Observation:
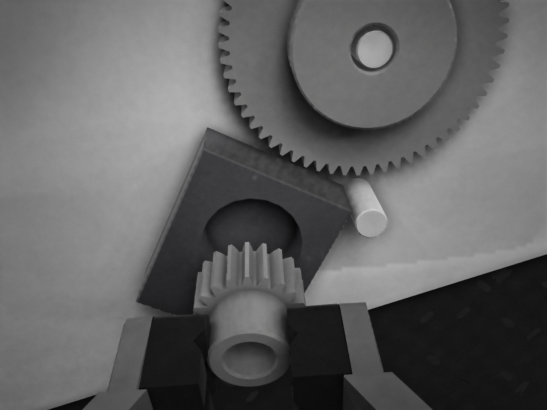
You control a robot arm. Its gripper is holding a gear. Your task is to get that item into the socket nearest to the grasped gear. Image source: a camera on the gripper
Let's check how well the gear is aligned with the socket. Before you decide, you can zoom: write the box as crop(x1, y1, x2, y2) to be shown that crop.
crop(150, 140, 400, 390)
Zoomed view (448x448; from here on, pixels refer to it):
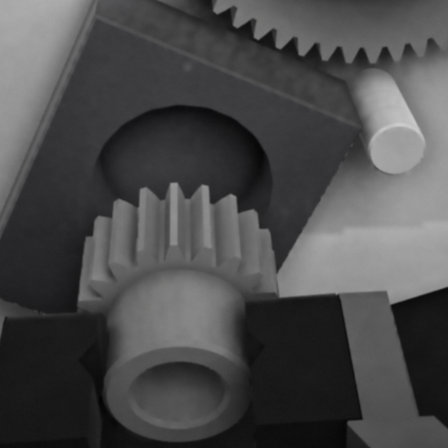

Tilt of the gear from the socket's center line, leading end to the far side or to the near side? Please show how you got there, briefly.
If it were straight, the gear would be seen about 34° from end-on
It's seen about 43° from end-on
Its back end leans 43 - 34 = 9° to the far side, so its leading end points to the near side
Answer: Near side

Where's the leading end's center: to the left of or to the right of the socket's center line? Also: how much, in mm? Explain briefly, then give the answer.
Leading end at [178, 257], socket at [182, 187]
Gap along the axis ≈ 16.7 mm
Pushed straight in, it lands at [178, 187]
Its miss has a component of 4.2 px left
Scale that way ≈ 7.43 px/mm
Offset = 4.2 / 7.43 = 0.6 mm
Answer: 0.6 mm left

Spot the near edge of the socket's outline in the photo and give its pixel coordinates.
[181, 104]

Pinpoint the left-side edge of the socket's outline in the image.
[91, 188]

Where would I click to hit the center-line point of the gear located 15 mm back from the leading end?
[179, 354]

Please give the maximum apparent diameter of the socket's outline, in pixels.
180

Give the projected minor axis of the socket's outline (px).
156

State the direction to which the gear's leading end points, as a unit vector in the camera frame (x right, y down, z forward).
[-0.04, -0.57, 0.82]

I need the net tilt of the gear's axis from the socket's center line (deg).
9
